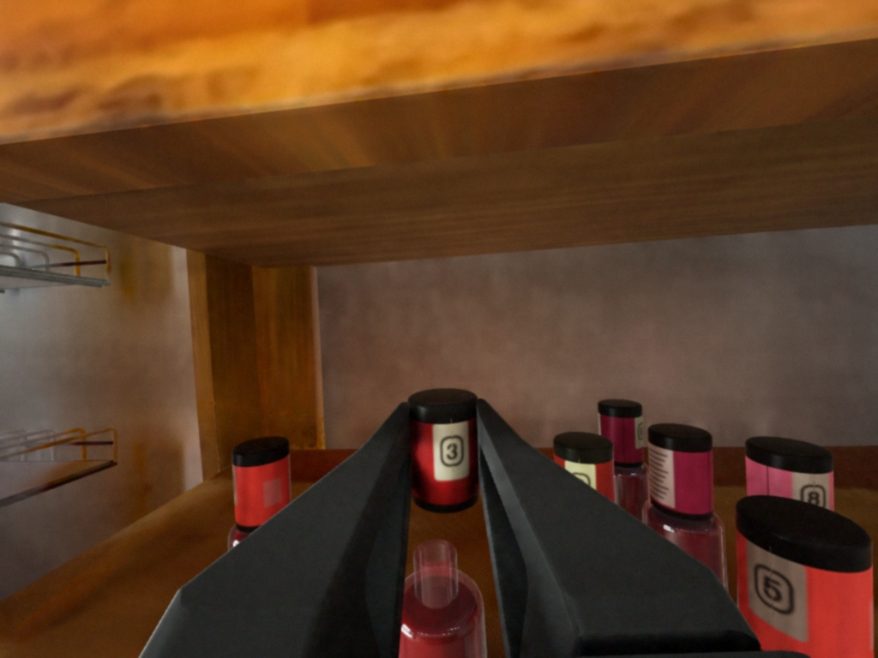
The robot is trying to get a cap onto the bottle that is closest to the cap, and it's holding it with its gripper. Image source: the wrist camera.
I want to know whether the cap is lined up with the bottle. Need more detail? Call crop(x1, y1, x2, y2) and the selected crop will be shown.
crop(250, 348, 560, 658)
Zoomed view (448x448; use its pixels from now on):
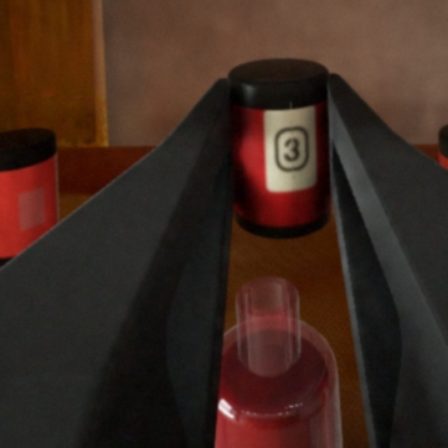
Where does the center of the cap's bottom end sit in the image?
(283, 210)
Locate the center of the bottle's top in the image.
(267, 295)
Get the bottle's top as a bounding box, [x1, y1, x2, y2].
[235, 276, 298, 317]
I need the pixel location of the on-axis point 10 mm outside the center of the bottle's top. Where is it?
(265, 248)
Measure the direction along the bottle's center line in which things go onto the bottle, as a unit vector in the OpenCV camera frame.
[0.04, 1.00, 0.01]
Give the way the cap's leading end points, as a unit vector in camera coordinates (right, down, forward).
[0.03, 1.00, 0.06]
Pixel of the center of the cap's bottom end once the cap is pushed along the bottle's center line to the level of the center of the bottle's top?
(285, 275)
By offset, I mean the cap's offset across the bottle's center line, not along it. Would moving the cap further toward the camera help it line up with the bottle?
Yes
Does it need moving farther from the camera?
No.
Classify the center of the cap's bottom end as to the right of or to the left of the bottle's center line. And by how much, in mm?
right, 4 mm
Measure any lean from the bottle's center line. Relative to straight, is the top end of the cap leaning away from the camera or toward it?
It leans 3 degrees toward the camera.
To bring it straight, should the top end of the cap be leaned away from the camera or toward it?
Lean it 3 degrees away from the camera.
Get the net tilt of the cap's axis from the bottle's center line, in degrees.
3°
